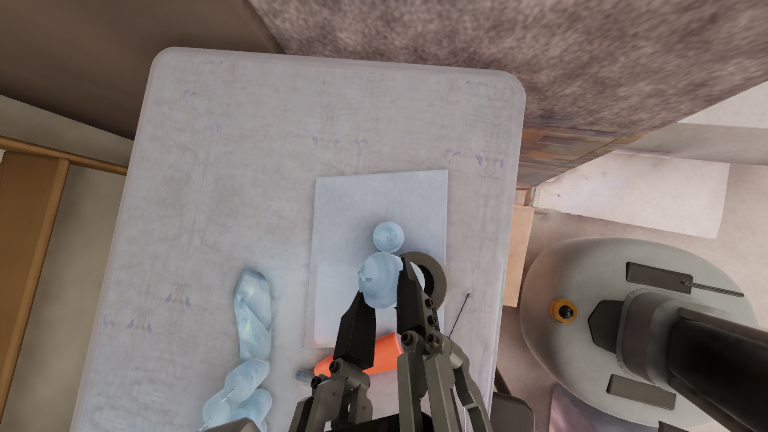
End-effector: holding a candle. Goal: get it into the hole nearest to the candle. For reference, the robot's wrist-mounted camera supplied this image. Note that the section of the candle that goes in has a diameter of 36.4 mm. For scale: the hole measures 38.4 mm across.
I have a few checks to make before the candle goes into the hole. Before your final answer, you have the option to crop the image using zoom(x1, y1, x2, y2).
zoom(320, 210, 460, 350)
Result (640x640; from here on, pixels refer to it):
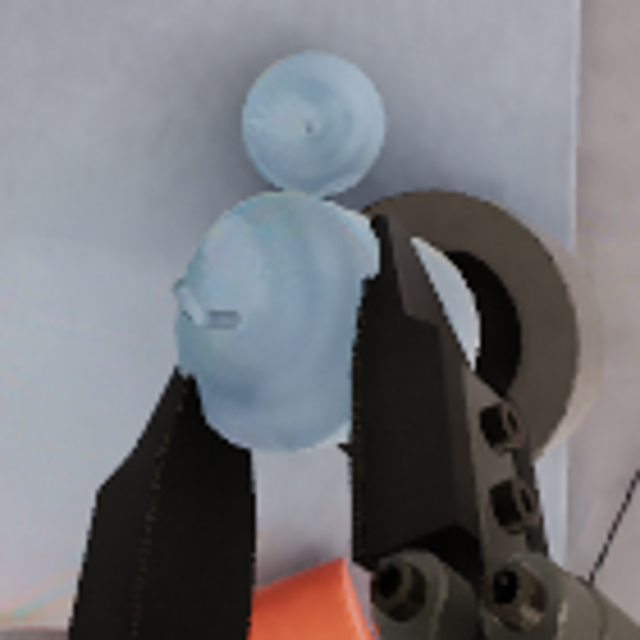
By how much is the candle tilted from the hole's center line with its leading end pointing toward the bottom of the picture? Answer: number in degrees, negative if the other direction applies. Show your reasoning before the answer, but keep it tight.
Leading end at (396, 331)
50 mm back along its center line: (233, 313)
If it were straight, that would be at (290, 331)
The difference has a component of 18.9 px toward the top of the picture
At about 7.43 px/mm, that's 18.9 / 7.43 = 2.5 mm
Its back end leans asin(2.5 / 50) = 3° that way, so its leading end points toward the bottom of the picture
=> 3
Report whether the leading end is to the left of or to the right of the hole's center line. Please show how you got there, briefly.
Leading end at (396, 331), hole at (429, 336)
Gap along the axis ≈ 32.6 mm
Pushed straight in, it lands at (441, 330)
Its miss has a component of 12.5 px right
Scale that way ≈ 4.65 px/mm
Offset = 12.5 / 4.65 = 2.7 mm
=> right
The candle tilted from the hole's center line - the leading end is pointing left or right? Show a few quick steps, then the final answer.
Leading end at (396, 331)
50 mm back along its center line: (233, 313)
If it were straight, that would be at (290, 331)
The difference has a component of 59.6 px left
At about 6.52 px/mm, that's 59.6 / 6.52 = 9.1 mm
Its back end leans asin(9.1 / 50) = 10° that way, so its leading end points right
=> right
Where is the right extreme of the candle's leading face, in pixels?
(482, 330)
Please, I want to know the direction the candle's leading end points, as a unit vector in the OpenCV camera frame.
[0.54, 0.29, 0.79]
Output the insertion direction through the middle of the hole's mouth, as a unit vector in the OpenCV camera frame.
[0.38, 0.26, 0.89]
